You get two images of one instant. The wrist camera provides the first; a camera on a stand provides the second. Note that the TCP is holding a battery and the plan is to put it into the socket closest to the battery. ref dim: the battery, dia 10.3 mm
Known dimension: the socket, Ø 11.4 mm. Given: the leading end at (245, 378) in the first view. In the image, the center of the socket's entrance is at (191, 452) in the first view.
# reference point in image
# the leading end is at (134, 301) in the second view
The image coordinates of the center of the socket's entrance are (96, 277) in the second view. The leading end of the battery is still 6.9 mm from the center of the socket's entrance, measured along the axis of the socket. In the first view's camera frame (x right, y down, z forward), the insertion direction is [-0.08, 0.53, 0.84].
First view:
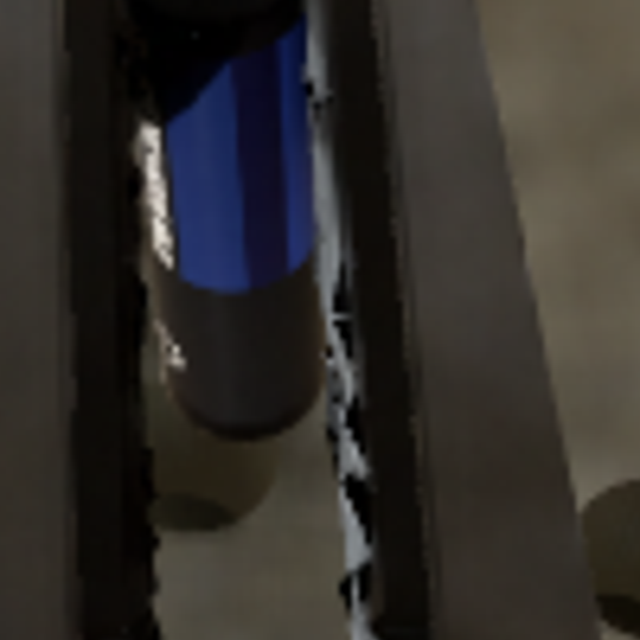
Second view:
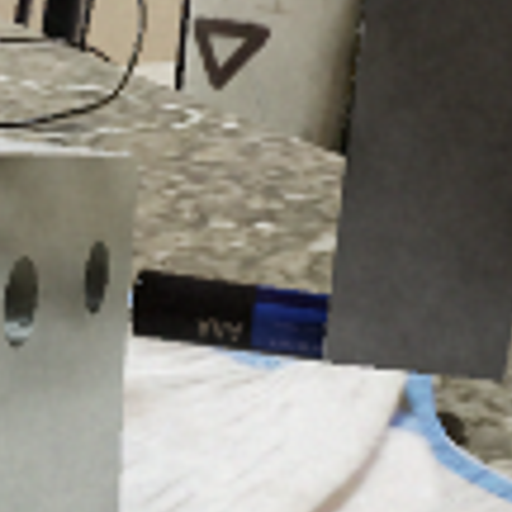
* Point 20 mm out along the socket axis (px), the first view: (207, 301)
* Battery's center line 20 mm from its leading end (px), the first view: (231, 198)
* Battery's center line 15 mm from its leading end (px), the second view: (233, 316)
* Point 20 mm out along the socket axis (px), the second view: (224, 293)
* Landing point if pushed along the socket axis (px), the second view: (90, 295)
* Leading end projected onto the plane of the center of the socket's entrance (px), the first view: (239, 428)
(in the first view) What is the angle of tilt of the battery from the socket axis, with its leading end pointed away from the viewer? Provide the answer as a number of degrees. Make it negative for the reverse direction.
-3
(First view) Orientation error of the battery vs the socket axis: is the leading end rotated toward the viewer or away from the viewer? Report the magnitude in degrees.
3° toward
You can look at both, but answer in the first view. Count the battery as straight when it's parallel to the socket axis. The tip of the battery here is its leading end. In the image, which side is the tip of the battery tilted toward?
Right
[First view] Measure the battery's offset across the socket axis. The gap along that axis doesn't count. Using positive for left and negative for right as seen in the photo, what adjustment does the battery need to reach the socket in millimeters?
+2.9 mm
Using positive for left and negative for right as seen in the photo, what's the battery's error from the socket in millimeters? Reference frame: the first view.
-2.9 mm
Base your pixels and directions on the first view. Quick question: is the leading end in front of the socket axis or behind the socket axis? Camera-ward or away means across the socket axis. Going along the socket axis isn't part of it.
Behind
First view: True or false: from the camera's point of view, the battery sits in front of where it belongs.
False
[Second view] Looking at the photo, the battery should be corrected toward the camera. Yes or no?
No
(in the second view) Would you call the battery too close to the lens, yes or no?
Yes
